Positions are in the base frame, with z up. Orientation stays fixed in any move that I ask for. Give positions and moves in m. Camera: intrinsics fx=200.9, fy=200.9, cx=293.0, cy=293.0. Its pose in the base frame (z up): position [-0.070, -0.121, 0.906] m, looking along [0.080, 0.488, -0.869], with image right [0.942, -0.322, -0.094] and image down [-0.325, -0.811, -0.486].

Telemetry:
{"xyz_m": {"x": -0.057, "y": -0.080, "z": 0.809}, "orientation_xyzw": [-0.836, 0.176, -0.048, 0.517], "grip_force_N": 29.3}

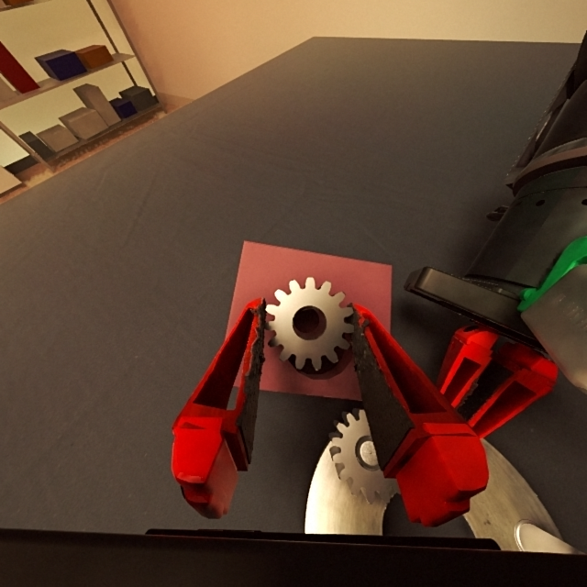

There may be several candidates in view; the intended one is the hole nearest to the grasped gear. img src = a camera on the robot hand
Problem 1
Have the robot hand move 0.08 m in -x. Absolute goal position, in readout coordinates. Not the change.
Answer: {"x": -0.137, "y": -0.080, "z": 0.809}

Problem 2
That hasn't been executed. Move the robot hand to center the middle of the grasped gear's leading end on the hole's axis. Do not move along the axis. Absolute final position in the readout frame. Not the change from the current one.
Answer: {"x": -0.052, "y": -0.094, "z": 0.803}
